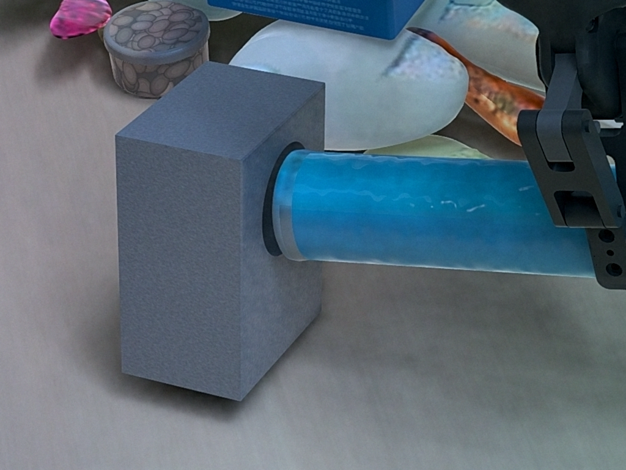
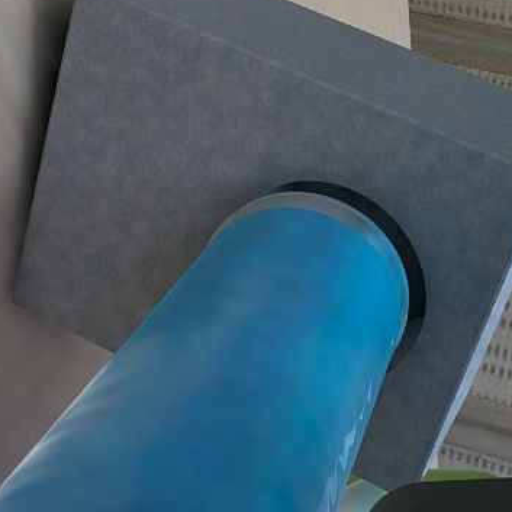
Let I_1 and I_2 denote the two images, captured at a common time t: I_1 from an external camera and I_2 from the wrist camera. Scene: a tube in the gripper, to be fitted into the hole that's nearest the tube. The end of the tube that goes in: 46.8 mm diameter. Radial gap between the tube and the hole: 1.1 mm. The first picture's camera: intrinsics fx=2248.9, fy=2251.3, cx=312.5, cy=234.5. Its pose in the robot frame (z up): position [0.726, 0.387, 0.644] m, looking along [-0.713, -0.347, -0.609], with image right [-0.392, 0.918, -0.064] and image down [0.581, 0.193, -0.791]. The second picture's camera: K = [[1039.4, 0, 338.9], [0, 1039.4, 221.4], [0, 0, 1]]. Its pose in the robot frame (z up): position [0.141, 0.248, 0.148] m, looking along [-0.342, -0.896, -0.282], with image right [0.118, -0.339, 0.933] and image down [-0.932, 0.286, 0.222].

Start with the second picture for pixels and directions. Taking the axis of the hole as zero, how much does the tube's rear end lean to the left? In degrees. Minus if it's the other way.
-8
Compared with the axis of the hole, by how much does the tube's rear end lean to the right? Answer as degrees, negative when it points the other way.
+8
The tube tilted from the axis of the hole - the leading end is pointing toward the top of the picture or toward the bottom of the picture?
up
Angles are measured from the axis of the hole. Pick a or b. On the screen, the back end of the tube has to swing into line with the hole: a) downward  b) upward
b
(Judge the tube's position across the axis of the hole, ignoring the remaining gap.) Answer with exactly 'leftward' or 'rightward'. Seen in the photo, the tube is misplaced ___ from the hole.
leftward
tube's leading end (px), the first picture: (292, 204)
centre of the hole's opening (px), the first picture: (286, 199)
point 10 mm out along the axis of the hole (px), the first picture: (308, 203)
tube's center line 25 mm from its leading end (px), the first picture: (347, 207)
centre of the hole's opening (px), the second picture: (319, 287)
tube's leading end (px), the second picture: (306, 288)
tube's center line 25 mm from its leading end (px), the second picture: (276, 340)
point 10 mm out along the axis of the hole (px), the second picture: (303, 303)
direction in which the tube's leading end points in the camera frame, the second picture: [0.21, -0.36, 0.91]
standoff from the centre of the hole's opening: 0.003 m
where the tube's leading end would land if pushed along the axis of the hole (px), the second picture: (311, 283)
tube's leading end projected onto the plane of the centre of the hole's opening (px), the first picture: (286, 203)
